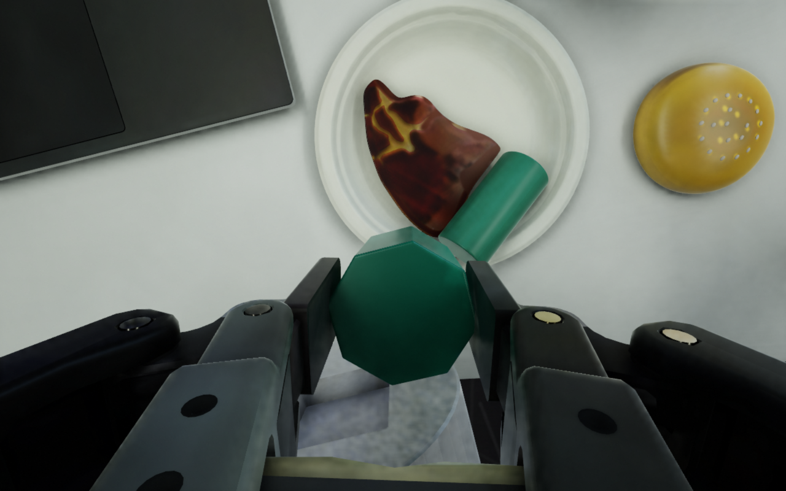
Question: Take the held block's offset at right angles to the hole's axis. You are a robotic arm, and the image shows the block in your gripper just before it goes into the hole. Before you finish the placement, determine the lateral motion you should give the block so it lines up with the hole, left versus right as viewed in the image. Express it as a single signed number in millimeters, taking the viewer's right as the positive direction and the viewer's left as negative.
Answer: -32 mm
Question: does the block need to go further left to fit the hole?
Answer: yes
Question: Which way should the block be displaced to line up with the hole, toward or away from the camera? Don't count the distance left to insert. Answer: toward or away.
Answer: away
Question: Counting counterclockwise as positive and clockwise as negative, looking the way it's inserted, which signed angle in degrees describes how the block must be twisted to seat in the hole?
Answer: 2.3°
